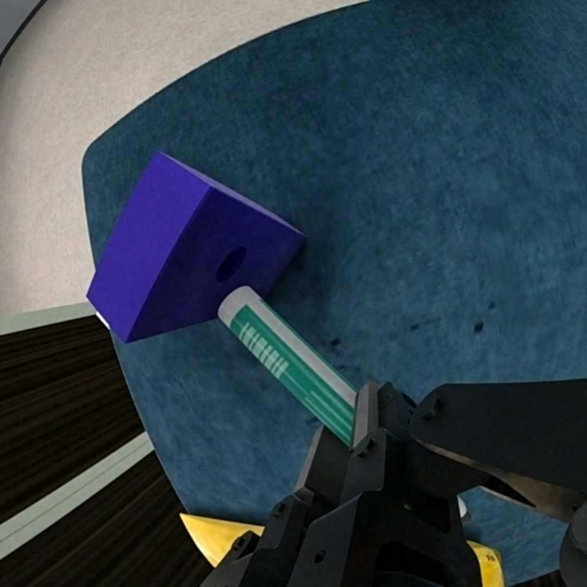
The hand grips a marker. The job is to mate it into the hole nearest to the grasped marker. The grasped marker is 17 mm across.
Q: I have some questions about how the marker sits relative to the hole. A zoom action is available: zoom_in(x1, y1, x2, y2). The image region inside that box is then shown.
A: zoom_in(180, 190, 420, 430)
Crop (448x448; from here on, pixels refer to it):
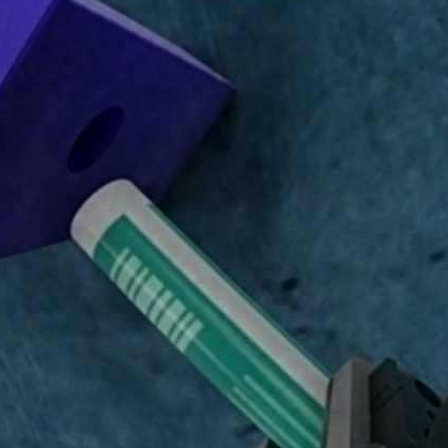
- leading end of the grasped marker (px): x=101, y=209
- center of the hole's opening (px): x=96, y=140
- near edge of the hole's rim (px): x=84, y=128
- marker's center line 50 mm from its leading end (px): x=272, y=379
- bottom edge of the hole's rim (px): x=70, y=172
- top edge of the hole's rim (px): x=122, y=108
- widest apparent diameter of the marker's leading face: 79 px
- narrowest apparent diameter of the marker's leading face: 32 px
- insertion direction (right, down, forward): [-0.78, -0.60, 0.17]
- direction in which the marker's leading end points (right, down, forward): [-0.70, -0.65, 0.29]
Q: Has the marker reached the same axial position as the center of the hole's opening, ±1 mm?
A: no
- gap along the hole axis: 11.8 mm
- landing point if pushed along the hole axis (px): x=61, y=176
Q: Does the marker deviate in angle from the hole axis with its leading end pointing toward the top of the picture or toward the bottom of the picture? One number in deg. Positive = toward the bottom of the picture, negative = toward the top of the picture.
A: -5
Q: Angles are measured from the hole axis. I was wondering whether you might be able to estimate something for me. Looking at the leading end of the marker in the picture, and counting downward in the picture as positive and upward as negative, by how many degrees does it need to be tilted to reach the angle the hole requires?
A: +5°
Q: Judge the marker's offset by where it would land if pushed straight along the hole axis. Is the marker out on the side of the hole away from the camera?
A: No
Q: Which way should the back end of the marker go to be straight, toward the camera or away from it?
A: Away from the camera, by 7°.
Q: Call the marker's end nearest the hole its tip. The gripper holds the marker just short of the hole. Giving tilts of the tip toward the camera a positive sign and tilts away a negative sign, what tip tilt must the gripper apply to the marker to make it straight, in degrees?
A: +7°
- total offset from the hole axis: 11.2 mm
